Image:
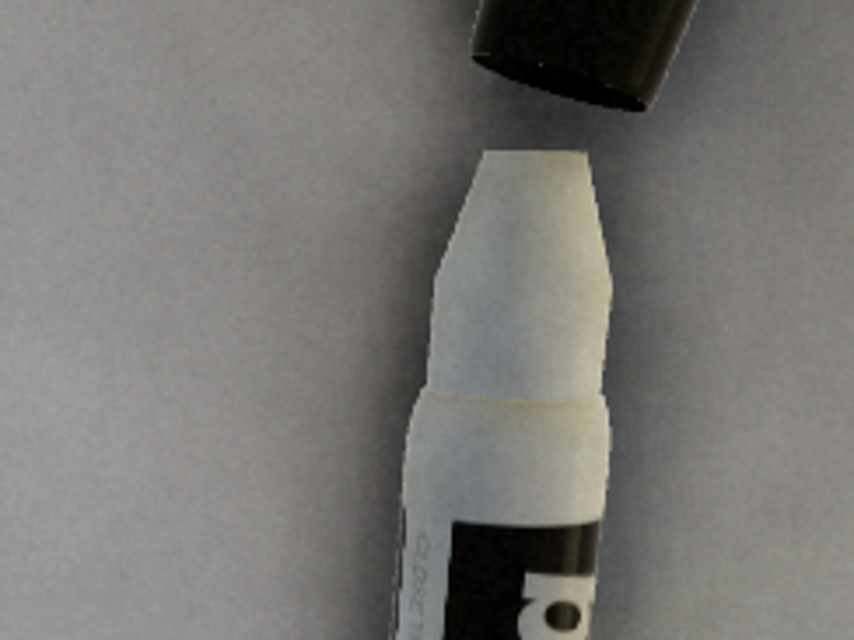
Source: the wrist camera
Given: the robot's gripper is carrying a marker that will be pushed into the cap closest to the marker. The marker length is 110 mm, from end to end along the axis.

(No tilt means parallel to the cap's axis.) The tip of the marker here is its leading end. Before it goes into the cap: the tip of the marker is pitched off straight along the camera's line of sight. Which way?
Toward the lens

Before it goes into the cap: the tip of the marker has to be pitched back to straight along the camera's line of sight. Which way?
Away from the lens

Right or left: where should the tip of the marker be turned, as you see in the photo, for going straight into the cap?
right

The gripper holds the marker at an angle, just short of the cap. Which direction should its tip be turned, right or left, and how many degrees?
Right, 14 degrees

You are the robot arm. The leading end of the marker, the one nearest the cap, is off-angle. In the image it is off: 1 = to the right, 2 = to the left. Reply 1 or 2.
2
